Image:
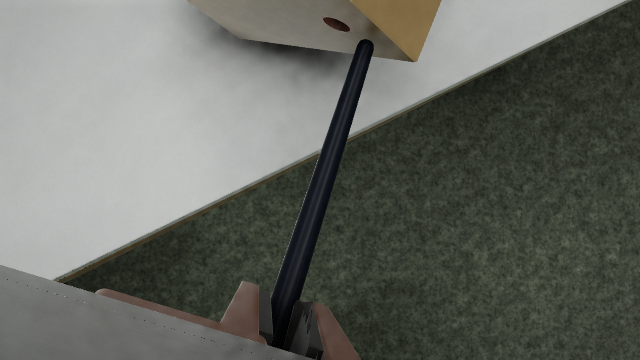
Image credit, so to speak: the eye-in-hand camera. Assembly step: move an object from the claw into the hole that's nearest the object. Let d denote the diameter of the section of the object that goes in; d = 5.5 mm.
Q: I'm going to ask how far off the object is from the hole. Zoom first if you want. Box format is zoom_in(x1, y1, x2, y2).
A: zoom_in(310, 0, 450, 140)
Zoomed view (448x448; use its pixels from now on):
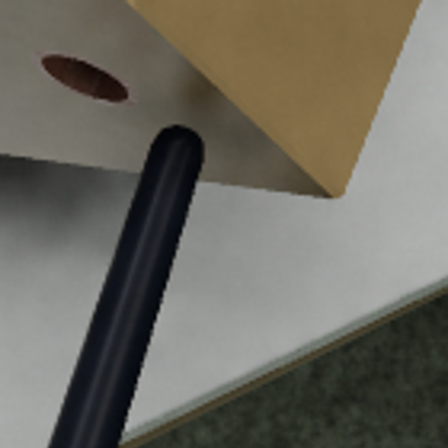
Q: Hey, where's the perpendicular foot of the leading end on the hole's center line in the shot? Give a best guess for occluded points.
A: (81, 88)
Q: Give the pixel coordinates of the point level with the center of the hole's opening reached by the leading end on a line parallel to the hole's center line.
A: (188, 118)
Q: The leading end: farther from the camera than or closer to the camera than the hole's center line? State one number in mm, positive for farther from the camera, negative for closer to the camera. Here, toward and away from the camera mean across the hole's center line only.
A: -0.8
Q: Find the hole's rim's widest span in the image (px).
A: 94 px
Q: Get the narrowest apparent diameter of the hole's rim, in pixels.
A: 30 px
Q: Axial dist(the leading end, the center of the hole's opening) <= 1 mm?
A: Yes
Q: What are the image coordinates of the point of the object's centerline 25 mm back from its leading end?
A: (88, 430)
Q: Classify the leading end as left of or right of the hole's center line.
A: Right
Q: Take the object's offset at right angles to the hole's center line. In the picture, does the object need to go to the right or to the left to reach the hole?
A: It needs to go to the left.
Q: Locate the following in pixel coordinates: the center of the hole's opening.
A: (85, 78)
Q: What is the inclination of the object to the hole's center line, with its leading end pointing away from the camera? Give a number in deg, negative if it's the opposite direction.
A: -1
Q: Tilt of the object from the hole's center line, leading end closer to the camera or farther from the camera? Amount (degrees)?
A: Closer, 1 degree
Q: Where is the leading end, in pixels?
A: (185, 128)
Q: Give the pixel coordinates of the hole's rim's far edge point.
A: (80, 92)
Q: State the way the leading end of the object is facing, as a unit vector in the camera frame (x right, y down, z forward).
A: [0.30, -0.95, 0.09]
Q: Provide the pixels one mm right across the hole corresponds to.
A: 12.8
